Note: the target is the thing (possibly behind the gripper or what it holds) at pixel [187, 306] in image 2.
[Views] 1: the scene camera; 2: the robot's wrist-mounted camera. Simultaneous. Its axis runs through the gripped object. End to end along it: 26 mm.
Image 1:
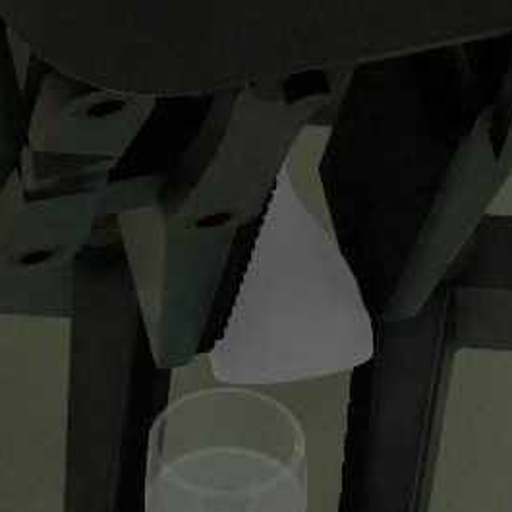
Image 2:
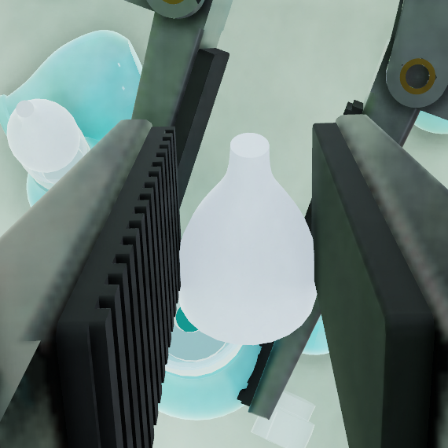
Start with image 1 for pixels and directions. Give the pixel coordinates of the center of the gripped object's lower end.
[294, 365]
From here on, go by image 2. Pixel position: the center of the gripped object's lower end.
[246, 290]
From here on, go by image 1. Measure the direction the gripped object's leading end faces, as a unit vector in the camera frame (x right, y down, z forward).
[0.14, 0.97, 0.21]
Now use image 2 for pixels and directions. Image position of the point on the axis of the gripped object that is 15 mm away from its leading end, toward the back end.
[248, 213]
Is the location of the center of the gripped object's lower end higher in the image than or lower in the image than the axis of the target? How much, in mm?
1 mm higher
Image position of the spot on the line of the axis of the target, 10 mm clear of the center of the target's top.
[183, 298]
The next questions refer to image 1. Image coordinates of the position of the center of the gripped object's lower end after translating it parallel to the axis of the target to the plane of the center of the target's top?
[293, 420]
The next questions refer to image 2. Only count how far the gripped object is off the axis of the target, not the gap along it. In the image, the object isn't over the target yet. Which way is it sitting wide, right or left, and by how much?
Right, 9 mm
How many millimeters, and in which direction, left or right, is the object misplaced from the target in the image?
9 mm, right
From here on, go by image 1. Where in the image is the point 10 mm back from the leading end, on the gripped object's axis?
[282, 284]
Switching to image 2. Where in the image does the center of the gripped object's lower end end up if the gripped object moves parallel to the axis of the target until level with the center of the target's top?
[245, 298]
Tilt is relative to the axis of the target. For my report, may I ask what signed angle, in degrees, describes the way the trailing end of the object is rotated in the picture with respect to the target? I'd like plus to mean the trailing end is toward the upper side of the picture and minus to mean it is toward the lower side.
+34°
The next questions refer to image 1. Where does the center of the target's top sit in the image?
[226, 440]
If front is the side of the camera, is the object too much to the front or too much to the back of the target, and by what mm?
Too much to the back, 3 mm.
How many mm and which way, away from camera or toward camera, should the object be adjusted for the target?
3 mm toward the camera.
